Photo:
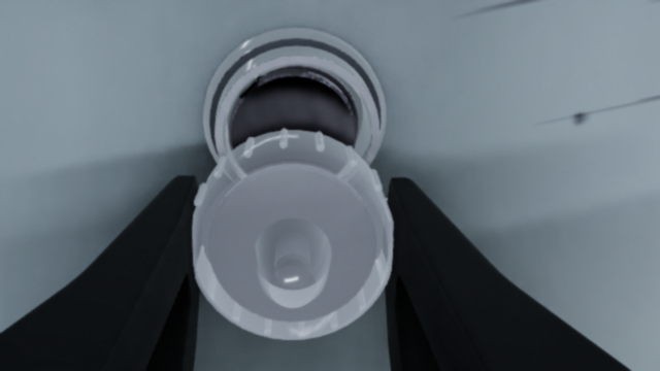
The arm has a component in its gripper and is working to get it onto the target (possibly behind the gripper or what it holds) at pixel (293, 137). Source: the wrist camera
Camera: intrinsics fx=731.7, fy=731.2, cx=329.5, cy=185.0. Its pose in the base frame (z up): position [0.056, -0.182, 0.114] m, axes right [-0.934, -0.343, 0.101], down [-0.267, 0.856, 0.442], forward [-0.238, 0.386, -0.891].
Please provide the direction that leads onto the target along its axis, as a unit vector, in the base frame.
[0.00, 0.00, -1.00]
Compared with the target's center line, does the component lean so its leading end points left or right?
Right
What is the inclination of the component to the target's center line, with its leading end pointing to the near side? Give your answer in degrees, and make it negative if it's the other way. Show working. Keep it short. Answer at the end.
If it were straight, the component would be seen about 29° from end-on
It's seen about 21° from end-on
Its tail end leans 29 - 21 = 8° to the near side, so its leading end points to the far side
Answer: -8
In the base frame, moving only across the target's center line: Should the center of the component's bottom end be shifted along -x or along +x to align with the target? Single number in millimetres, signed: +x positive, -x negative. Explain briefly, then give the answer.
Move right ≈ 1.8 mm, along [-0.90, -0.43, 0.00]
Move to the far side ≈ -12.9 mm, along [-0.43, 0.90, 0.00]
x: 1.8 × -0.9 + -12.9 × -0.43 = 3.9 mm
Answer: 3.9
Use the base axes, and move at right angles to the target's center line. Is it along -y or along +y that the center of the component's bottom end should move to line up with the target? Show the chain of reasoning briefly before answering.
Move right ≈ 1.8 mm, along [-0.90, -0.43, 0.00]
Move to the far side ≈ -12.9 mm, along [-0.43, 0.90, 0.00]
y: 1.8 × -0.43 + -12.9 × 0.9 = -12.4 mm
Answer: -y
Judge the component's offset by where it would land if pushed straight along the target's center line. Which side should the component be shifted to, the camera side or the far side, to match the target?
The camera side, 12.9 mm.
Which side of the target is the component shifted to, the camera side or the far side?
The far side, 12.9 mm.
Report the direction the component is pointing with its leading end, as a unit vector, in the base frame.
[-0.10, 0.12, -0.99]
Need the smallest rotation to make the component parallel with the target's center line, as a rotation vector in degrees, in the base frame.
[-7, -6, 0]
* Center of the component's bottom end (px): (293, 222)
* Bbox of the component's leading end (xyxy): [195, 126, 389, 310]
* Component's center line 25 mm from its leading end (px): (292, 292)
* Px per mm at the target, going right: 6.5
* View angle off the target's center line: 23 degrees
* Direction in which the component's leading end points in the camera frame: [-0.05, -0.30, 0.95]
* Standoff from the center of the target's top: 3.7 mm
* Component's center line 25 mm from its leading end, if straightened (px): (304, 317)
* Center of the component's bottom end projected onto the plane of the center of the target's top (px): (291, 211)
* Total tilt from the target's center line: 9 degrees
